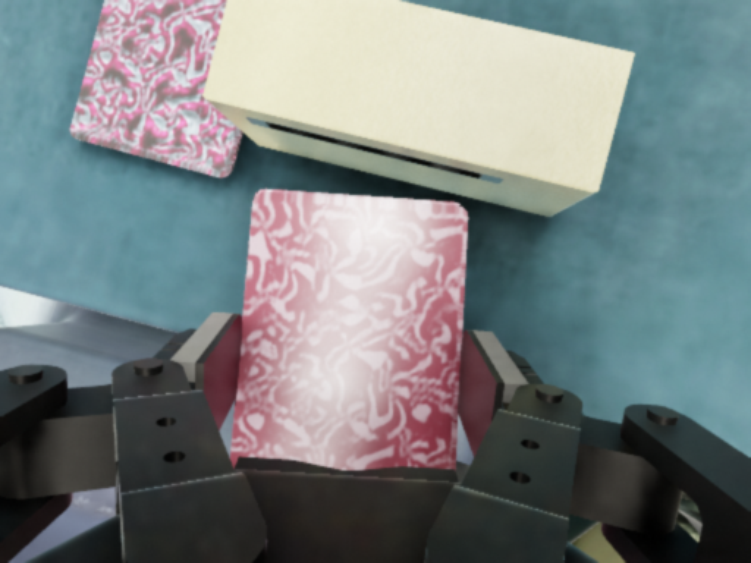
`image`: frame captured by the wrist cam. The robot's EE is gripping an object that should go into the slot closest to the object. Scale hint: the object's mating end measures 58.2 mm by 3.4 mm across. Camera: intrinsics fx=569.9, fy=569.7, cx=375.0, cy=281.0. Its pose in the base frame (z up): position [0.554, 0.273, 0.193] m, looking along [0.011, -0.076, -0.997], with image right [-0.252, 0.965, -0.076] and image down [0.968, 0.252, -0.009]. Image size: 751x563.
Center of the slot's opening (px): (372, 150)
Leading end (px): (361, 194)
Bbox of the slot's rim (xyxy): [263, 121, 482, 178]
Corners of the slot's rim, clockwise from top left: (263, 121), (482, 174), (479, 178), (269, 127)
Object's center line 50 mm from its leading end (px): (348, 379)
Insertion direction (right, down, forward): [0.25, -0.97, -0.01]
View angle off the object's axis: 76°
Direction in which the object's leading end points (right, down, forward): [0.06, -0.99, 0.10]
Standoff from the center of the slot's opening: 13 mm
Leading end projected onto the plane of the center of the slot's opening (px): (372, 148)

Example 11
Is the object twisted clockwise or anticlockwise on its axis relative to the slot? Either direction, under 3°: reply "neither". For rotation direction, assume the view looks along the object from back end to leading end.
Clockwise

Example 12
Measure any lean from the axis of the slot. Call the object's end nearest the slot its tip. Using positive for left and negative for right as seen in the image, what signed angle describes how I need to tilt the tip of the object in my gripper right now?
-10°

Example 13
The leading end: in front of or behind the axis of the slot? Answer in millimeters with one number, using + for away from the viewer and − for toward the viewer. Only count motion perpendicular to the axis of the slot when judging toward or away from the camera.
-2

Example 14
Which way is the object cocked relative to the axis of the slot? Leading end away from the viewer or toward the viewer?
Away

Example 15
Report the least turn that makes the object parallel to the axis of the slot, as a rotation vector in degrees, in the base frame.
[0, 5, -11]

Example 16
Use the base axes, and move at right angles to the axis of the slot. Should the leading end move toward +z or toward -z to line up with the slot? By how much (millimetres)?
-z, 2 mm

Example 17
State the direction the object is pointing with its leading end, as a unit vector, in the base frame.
[-0.98, -0.20, -0.09]

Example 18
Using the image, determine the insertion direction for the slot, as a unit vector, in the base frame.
[-1.00, 0.00, 0.00]
